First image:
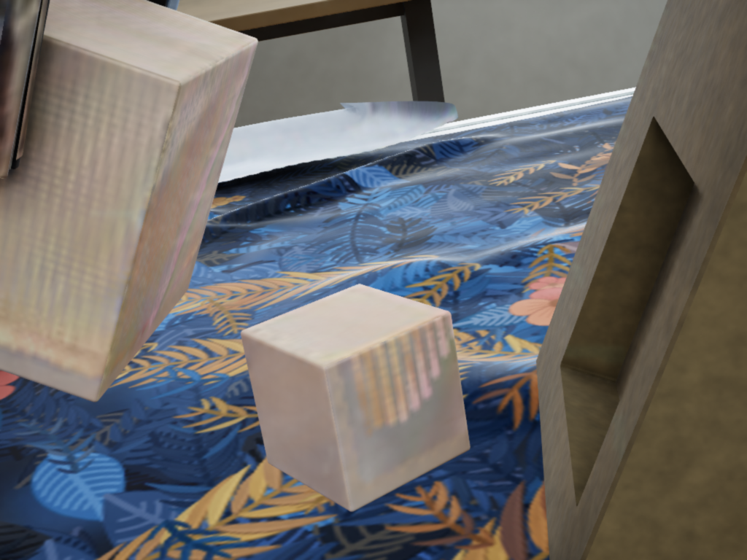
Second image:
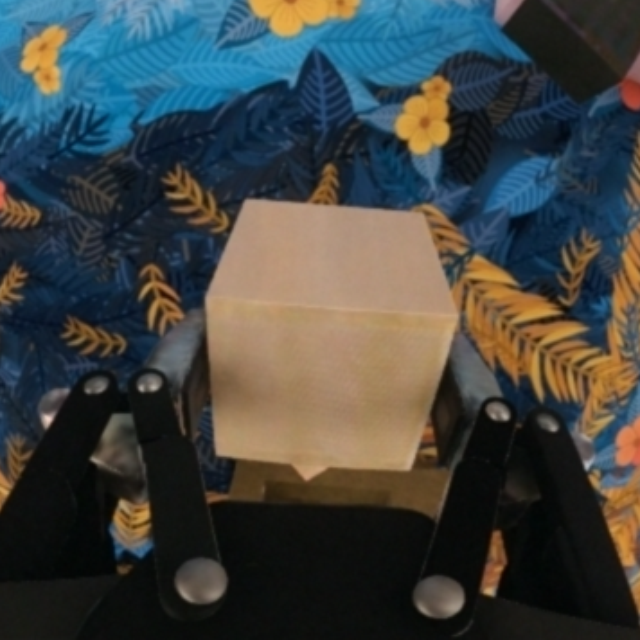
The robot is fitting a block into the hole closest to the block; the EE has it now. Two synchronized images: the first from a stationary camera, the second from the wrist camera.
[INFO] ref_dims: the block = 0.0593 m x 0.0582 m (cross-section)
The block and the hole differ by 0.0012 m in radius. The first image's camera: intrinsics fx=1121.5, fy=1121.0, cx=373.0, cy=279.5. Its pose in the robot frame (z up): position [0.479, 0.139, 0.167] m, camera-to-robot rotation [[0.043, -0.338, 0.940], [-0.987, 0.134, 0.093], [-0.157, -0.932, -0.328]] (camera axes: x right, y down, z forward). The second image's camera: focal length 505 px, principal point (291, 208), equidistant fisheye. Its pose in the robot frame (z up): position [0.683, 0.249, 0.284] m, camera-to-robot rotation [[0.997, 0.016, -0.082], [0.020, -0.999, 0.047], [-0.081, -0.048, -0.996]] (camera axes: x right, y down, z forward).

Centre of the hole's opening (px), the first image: (618, 295)
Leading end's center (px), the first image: (185, 205)
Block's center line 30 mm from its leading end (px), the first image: (33, 153)
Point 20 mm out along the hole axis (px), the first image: (519, 266)
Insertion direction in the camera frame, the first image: [0.96, 0.29, -0.01]
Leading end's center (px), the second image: (317, 399)
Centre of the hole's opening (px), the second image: (324, 537)
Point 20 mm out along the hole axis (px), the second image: (328, 513)
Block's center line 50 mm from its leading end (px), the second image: (331, 277)
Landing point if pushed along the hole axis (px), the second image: (302, 527)
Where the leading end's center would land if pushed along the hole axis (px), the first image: (615, 334)

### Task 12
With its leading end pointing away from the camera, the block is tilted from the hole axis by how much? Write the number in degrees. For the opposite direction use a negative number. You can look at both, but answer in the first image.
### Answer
0

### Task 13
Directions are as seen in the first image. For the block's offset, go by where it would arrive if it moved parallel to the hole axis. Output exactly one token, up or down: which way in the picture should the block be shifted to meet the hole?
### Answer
up

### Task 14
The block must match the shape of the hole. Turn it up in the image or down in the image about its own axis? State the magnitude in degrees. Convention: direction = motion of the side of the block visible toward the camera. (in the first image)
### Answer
Down, 1°

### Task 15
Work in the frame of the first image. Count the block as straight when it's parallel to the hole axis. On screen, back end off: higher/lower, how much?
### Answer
Higher, 2°

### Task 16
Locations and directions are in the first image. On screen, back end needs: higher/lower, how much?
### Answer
Lower, 2°

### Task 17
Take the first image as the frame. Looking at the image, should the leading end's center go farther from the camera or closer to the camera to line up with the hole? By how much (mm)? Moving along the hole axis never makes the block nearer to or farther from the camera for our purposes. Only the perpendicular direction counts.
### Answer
Farther, 8 mm

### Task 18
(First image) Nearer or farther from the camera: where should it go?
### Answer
farther
